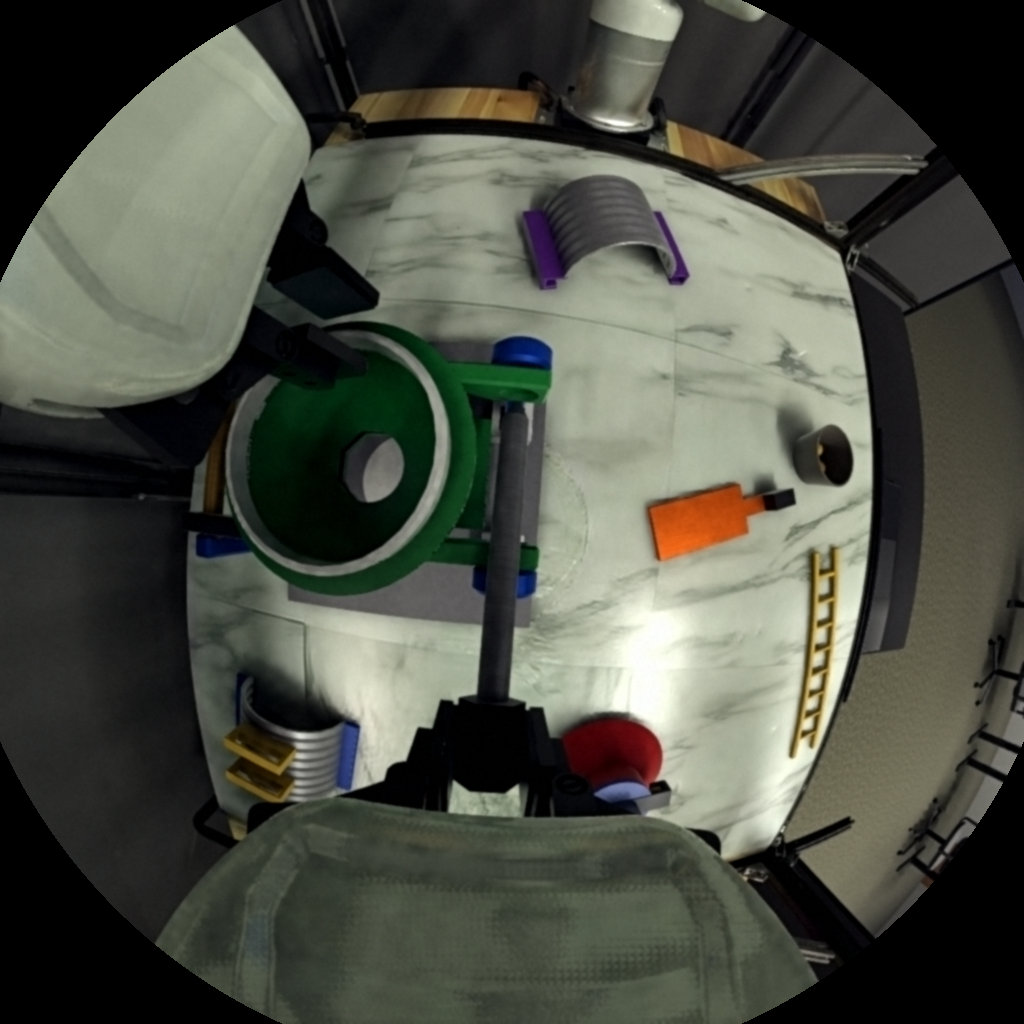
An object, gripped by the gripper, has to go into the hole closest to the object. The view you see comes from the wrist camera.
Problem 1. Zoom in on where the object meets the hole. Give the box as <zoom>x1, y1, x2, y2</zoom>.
<zoom>470, 370, 570, 470</zoom>
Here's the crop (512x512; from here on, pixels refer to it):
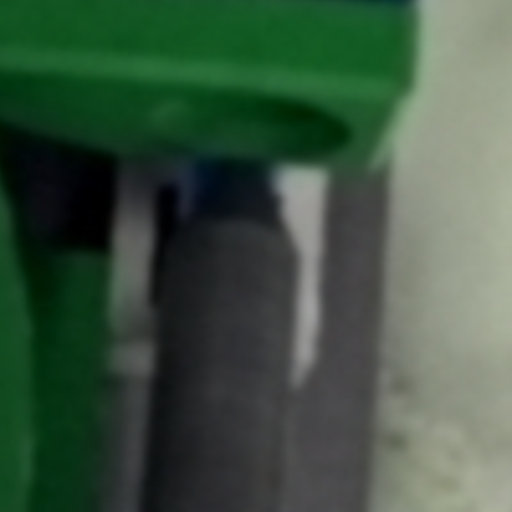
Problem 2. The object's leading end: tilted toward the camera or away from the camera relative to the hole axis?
Away
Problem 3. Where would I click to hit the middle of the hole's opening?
(251, 126)
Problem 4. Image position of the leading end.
(240, 168)
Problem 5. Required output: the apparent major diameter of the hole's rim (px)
183 px
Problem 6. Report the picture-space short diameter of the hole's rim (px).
56 px
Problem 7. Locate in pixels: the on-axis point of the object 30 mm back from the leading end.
(214, 470)
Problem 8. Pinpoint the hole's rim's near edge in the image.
(254, 96)
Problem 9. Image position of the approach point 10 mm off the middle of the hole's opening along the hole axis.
(243, 234)
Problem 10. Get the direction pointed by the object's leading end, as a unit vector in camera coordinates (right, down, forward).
[0.08, -0.95, 0.31]
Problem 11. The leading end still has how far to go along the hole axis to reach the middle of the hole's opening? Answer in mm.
3 mm
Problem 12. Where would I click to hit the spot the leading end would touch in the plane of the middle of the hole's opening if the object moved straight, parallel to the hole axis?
(243, 132)
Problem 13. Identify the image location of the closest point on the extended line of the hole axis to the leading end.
(249, 163)
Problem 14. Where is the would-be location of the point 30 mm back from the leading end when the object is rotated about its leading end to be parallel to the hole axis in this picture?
(214, 501)
